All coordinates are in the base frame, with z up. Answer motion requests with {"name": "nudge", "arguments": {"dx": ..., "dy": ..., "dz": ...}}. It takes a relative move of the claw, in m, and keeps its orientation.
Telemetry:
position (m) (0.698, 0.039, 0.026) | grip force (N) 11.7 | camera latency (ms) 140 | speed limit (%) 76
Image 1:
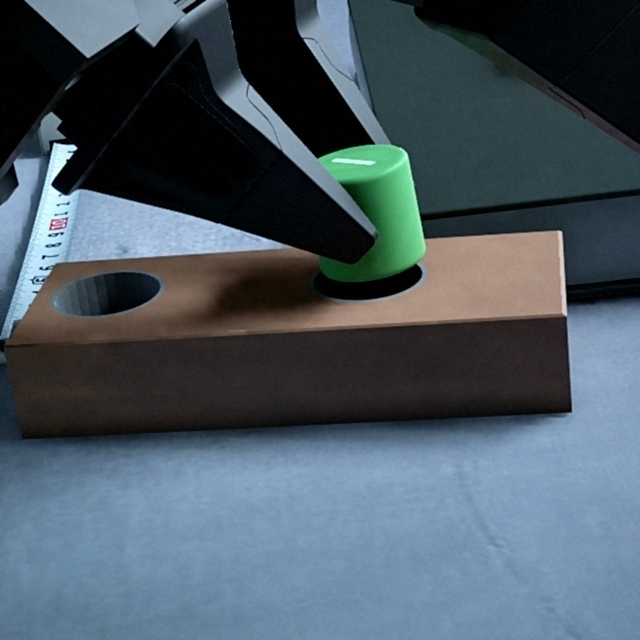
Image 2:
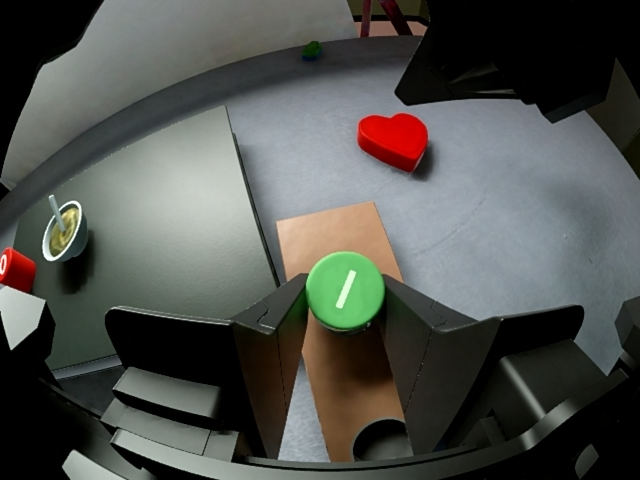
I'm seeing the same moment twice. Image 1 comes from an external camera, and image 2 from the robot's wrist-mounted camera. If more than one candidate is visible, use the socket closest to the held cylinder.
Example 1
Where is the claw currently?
(0.698, 0.039, 0.026)
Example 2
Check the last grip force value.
11.7 N
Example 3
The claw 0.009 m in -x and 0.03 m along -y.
{"name": "nudge", "arguments": {"dx": -0.009, "dy": -0.030, "dz": 0.000}}
